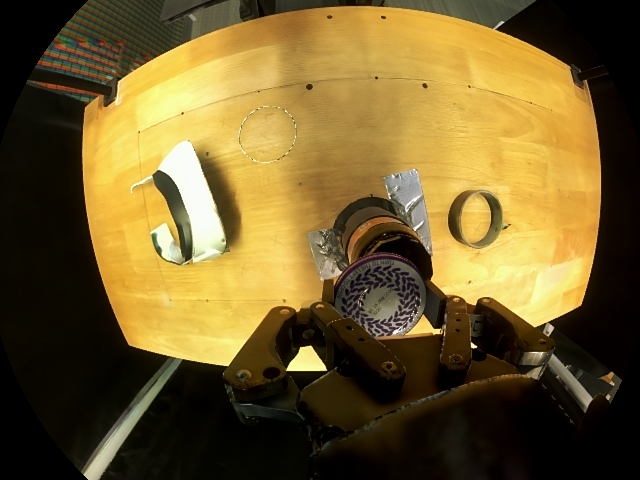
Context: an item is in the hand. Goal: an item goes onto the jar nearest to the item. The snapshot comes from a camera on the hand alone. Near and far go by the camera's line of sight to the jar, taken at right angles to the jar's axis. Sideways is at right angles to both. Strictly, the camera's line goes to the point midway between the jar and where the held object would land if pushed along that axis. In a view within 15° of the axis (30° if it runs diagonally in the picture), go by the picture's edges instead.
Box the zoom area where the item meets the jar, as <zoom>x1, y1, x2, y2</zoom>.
<zoom>250, 190, 480, 420</zoom>
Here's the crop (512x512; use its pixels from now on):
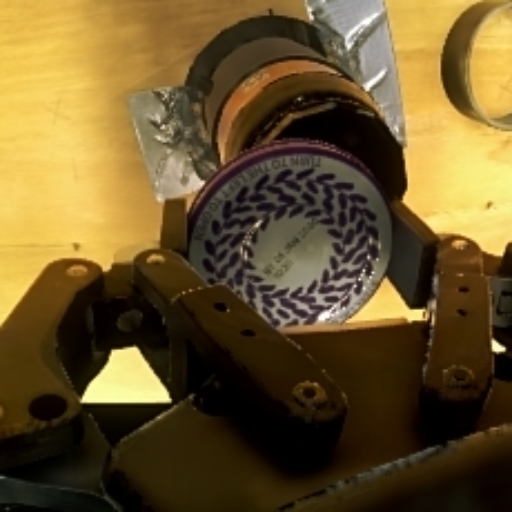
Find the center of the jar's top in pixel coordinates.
(330, 190)
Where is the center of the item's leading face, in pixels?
(288, 242)
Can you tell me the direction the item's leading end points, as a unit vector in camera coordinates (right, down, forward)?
[0.06, -0.18, 0.98]
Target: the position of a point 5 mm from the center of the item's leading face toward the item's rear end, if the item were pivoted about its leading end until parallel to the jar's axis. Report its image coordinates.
(291, 250)
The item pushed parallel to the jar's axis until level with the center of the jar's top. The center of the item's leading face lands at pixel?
(276, 211)
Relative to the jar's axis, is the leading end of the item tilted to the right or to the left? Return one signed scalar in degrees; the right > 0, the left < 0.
-2
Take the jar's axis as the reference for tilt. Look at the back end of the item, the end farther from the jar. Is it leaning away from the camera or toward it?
Toward it
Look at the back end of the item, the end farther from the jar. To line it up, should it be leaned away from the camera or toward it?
Away
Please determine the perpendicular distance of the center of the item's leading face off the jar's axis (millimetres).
20.3 mm
